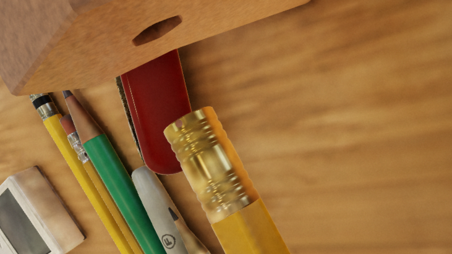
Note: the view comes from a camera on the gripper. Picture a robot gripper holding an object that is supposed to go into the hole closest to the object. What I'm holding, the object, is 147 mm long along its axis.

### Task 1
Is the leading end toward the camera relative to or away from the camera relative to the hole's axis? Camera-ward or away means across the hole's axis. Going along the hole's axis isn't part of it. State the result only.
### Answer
Toward
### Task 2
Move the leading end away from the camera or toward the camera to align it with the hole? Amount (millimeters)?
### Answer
5 mm away
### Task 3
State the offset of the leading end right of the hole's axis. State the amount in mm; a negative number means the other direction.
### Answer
-2
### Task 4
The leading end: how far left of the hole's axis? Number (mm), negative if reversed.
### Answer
2
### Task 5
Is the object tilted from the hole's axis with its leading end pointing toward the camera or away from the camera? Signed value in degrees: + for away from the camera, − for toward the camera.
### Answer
11
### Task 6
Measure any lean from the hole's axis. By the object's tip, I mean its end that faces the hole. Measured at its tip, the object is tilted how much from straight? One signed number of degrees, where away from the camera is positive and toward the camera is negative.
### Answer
+11°
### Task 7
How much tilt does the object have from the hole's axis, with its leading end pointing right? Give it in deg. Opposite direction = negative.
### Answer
1
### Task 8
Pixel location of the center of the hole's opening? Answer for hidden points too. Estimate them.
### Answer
(157, 31)
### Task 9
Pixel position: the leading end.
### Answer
(187, 119)
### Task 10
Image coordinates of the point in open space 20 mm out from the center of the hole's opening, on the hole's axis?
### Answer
(224, 153)
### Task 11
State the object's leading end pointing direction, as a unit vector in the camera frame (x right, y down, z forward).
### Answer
[-0.47, -0.87, 0.12]
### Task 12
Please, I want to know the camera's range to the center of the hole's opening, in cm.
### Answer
6.0 cm
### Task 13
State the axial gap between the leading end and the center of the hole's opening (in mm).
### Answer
13
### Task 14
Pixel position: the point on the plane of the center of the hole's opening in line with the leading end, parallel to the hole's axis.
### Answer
(138, 31)
